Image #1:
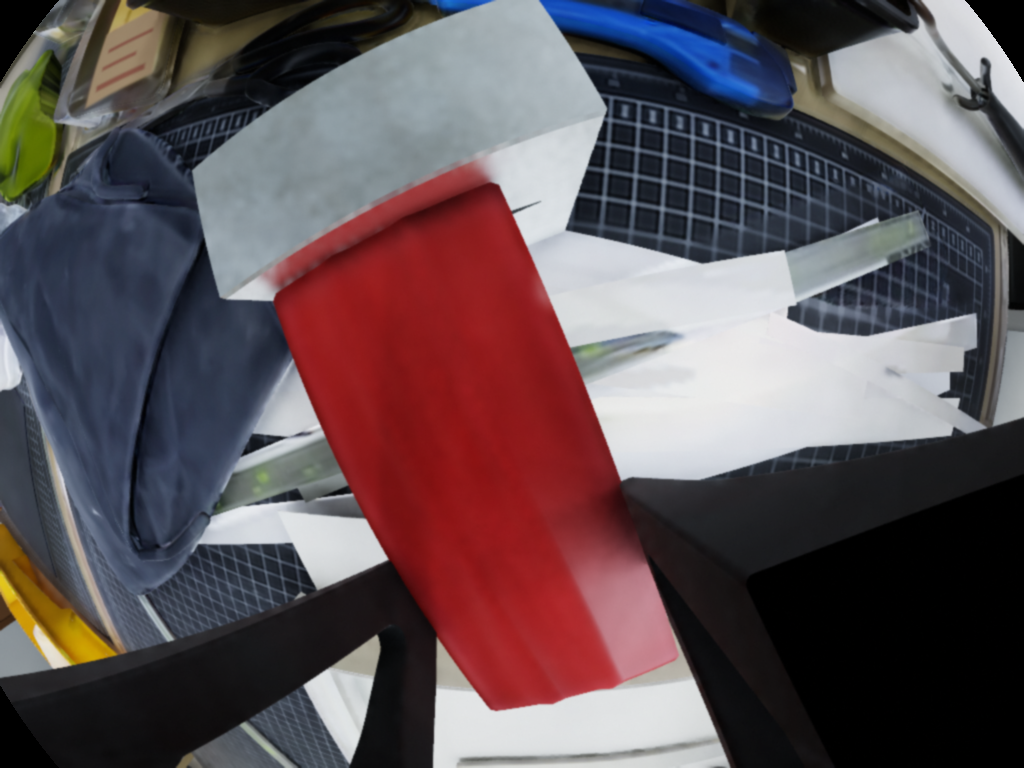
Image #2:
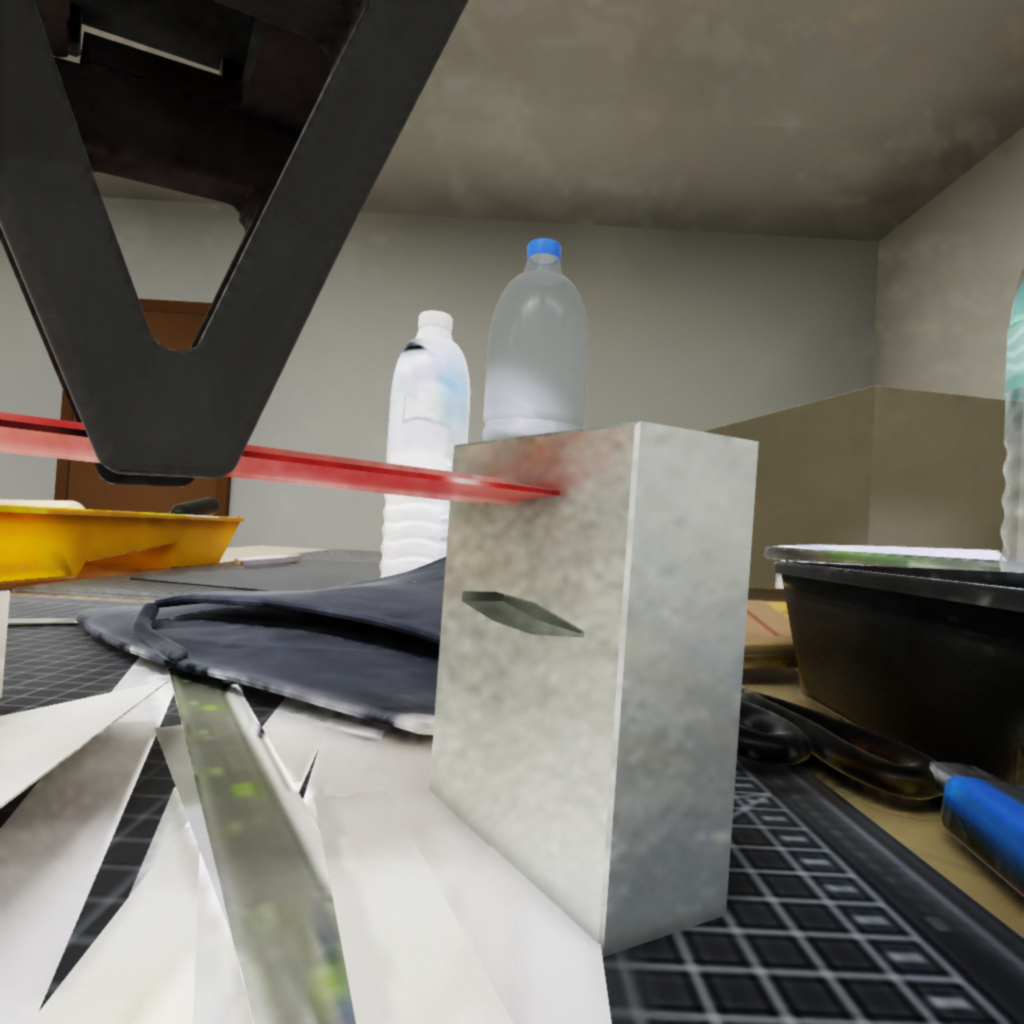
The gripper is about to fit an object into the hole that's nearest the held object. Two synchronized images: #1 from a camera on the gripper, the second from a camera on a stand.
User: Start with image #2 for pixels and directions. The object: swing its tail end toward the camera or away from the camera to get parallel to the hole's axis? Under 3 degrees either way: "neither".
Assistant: neither
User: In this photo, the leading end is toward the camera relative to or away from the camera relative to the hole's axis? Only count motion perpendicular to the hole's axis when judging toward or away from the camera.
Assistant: away
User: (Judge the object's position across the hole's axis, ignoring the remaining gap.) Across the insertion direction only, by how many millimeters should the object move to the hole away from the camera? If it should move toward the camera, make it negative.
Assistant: -6.2 mm
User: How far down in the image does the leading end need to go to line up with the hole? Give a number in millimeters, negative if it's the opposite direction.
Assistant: 23.1
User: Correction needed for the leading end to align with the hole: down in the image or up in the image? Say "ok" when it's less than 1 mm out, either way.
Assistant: down
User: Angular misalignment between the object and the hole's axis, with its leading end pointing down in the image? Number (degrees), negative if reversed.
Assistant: 1
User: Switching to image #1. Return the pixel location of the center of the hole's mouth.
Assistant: (444, 241)
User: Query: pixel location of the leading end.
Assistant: (374, 237)
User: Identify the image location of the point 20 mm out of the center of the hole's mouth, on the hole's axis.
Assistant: (479, 326)
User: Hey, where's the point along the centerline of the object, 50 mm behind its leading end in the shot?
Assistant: (493, 515)
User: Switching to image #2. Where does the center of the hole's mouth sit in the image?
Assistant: (513, 612)
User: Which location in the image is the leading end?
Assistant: (501, 492)
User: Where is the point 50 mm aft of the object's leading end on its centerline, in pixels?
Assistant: (233, 461)
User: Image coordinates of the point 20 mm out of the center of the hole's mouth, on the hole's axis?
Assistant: (415, 613)
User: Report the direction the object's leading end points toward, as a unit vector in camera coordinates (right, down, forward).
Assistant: [0.85, 0.09, 0.51]
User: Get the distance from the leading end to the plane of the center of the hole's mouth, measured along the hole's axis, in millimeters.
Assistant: 0.3 mm
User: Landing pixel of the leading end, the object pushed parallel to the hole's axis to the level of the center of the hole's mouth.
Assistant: (502, 493)
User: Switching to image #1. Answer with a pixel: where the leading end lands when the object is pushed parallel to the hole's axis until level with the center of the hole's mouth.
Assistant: (373, 235)
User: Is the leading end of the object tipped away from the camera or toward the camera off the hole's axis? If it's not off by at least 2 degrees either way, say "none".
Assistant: none
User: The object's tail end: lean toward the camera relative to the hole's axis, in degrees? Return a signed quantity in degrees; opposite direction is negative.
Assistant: 1
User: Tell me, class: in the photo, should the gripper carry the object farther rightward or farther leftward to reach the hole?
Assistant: It should carry it farther rightward.
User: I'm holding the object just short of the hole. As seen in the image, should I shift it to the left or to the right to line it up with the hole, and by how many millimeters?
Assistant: To the right, 11.8 mm
